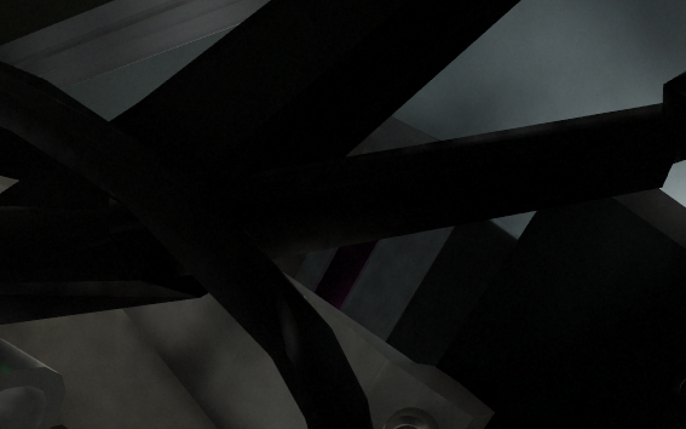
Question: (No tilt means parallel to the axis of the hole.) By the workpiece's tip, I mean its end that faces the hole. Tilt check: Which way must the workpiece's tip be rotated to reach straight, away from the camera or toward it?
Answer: The tip must be rotated 4° toward the camera.
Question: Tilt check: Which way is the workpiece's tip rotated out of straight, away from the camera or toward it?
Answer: The tip is rotated 4° away from the camera.
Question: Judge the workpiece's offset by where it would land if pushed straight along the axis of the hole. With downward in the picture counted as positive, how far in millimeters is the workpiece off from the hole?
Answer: -15.0 mm
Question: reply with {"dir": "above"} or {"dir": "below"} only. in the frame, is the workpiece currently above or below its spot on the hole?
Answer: {"dir": "above"}
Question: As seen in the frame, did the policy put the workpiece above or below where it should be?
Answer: Above
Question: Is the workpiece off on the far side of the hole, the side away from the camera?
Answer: No
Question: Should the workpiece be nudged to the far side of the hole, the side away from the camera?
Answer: Yes
